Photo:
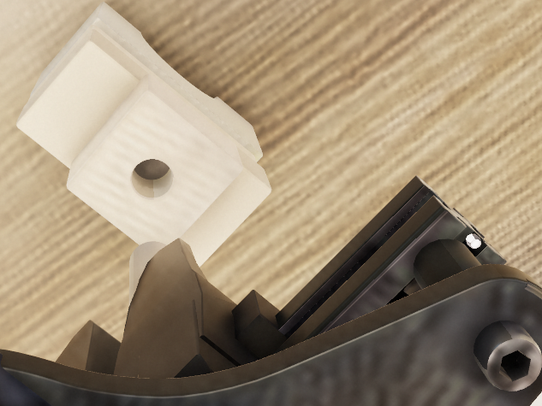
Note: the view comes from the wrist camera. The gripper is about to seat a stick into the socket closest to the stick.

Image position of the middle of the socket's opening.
[152, 179]

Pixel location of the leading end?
[153, 262]

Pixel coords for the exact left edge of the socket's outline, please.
[131, 180]

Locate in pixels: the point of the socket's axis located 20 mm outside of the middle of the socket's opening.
[153, 213]

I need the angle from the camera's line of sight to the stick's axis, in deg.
26°

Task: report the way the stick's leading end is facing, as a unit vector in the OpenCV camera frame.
[0.02, -0.24, 0.97]

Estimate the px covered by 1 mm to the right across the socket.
4.4

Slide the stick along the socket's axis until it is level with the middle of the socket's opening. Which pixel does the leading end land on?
[151, 198]

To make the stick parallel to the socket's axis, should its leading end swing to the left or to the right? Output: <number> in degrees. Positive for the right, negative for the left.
1

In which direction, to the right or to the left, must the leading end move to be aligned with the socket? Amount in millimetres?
right, 0.2 mm

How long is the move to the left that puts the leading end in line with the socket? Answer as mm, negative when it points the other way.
-0.2

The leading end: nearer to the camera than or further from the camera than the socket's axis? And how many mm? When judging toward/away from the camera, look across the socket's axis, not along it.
further, 4.6 mm

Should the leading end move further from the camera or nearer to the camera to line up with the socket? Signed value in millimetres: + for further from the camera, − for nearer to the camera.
-4.6
